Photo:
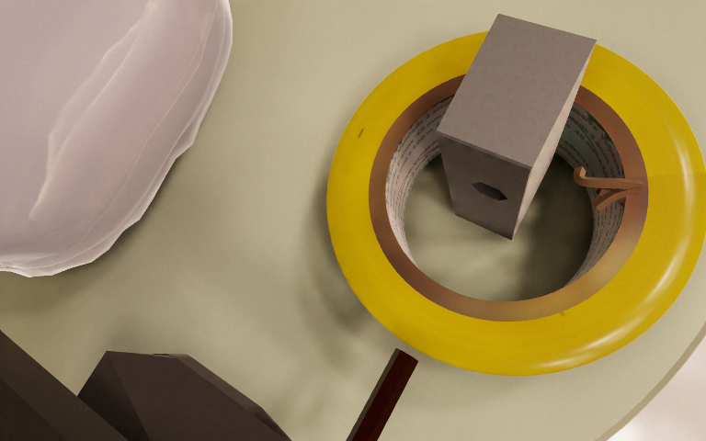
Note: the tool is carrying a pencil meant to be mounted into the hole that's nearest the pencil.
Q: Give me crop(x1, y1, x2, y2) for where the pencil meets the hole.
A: crop(240, 51, 630, 441)
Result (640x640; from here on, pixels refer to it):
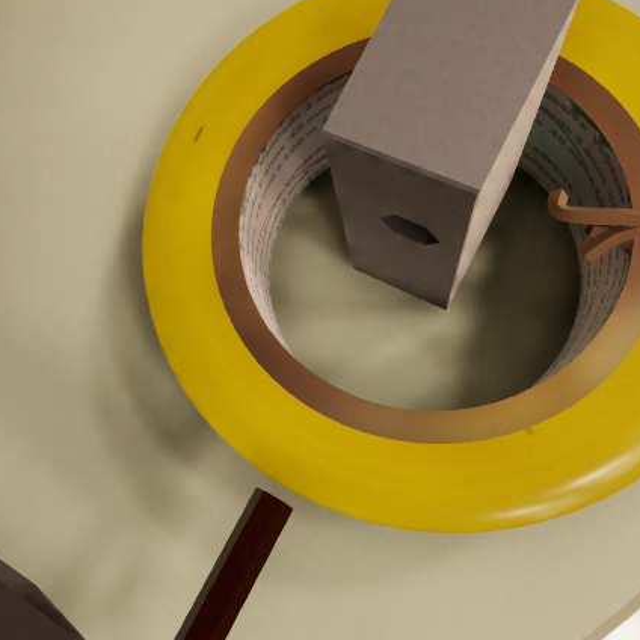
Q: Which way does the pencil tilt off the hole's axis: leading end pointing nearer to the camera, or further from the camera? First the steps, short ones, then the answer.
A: If it were straight, the pencil would be seen about 96° from end-on
It's seen about 86° from end-on
Its tail end leans 96 - 86 = 10° nearer to the camera, so its leading end points further from the camera
Final answer: Further
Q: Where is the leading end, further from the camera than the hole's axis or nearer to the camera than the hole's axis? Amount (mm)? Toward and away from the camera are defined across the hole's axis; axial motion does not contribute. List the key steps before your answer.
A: Leading end at [274, 497], hole at [409, 230]
Gap along the axis ≈ 54.9 mm
Pushed straight in, it lands at [411, 231]
Its miss has a component of 0.1 px further from the camera
Scale that way ≈ 1.52 px/mm
Offset = 0.1 / 1.52 = 0.1 mm
Final answer: 0.1 mm further
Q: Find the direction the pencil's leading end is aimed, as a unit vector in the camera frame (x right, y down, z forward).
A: [0.51, -0.83, 0.25]
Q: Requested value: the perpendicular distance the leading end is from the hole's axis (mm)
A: 0.3
